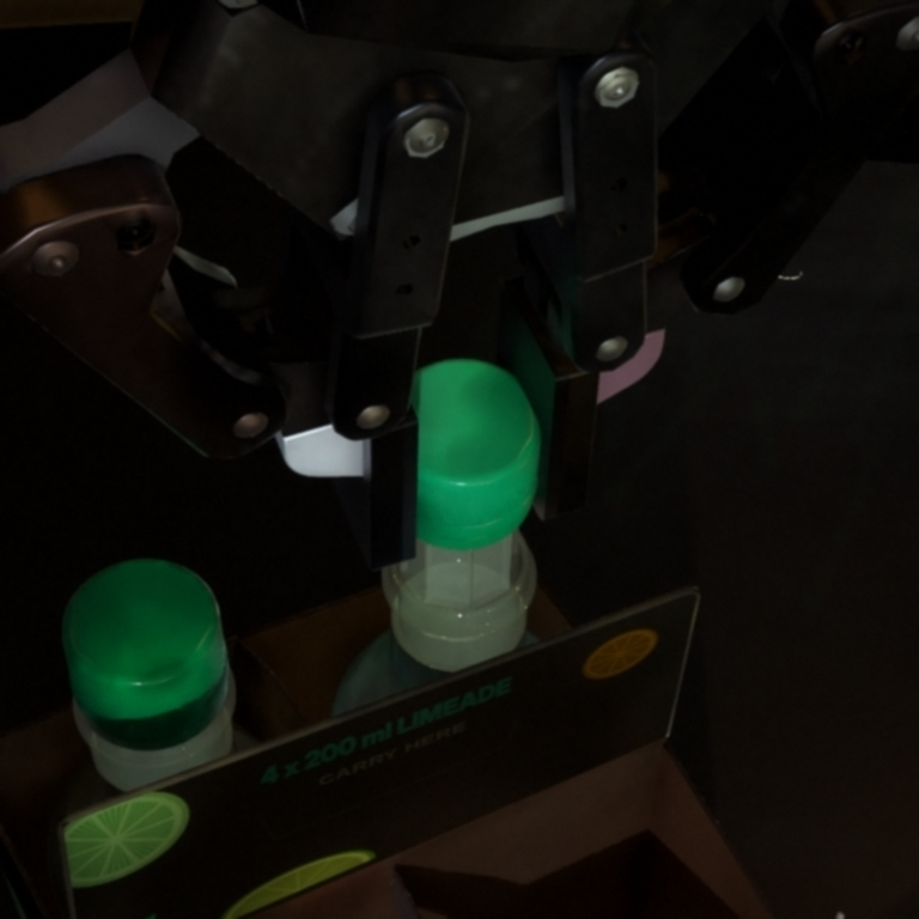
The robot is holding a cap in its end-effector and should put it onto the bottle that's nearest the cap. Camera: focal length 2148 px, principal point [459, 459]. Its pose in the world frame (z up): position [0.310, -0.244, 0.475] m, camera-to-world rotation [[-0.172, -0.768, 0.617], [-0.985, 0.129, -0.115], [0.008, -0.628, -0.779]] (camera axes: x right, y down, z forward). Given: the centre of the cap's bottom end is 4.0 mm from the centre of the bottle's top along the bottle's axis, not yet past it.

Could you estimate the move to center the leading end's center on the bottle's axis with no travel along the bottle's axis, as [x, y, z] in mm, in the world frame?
[-0.7, 0.0, 0.0]
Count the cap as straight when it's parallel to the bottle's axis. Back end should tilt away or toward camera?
away
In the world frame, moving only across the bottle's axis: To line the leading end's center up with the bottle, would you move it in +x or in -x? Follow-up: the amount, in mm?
-x, 0.7 mm
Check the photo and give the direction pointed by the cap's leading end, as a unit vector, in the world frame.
[0.10, 0.00, -0.99]
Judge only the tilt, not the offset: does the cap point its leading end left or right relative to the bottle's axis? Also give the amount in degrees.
left, 1°
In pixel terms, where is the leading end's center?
[459, 486]
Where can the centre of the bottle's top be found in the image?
[460, 505]
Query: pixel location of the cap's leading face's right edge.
[534, 488]
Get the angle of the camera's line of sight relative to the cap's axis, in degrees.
33°
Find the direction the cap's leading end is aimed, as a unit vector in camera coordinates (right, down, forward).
[-0.03, 0.55, 0.84]
